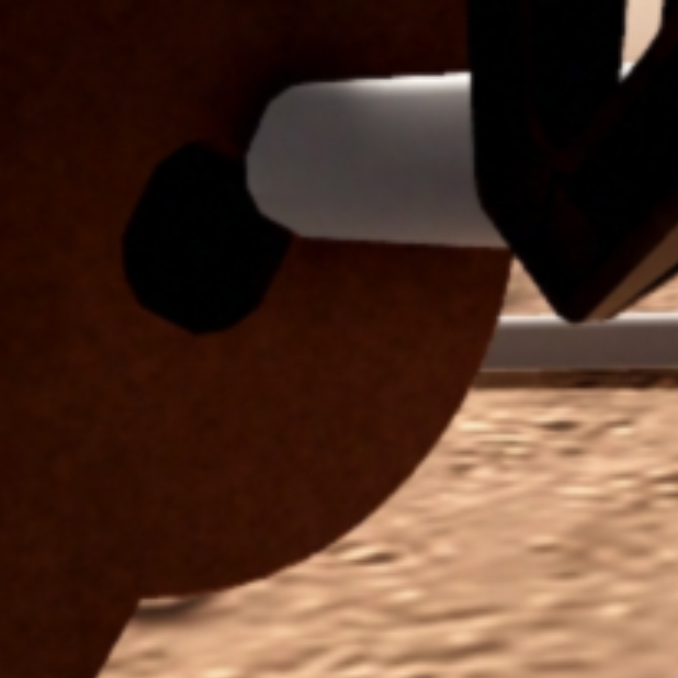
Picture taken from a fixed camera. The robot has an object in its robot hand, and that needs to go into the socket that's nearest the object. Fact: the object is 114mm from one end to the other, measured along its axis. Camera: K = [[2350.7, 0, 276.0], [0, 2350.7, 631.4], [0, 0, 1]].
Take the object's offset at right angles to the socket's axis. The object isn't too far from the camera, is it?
Yes, it is.
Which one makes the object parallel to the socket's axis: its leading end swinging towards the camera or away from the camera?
Towards
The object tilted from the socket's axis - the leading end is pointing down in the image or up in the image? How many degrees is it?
Down, 7°
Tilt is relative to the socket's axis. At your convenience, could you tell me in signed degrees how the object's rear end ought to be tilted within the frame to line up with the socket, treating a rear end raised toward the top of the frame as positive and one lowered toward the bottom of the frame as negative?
-7°
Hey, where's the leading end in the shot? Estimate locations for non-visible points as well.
(310, 160)
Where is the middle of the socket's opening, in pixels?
(208, 237)
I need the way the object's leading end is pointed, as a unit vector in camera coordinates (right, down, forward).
[-0.47, -0.17, 0.86]
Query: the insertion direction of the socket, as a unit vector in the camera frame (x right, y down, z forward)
[-0.49, -0.30, 0.82]
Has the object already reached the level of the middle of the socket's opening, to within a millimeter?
Yes
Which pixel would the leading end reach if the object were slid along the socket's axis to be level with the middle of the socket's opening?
(304, 158)
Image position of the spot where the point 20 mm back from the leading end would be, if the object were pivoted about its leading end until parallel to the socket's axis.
(437, 195)
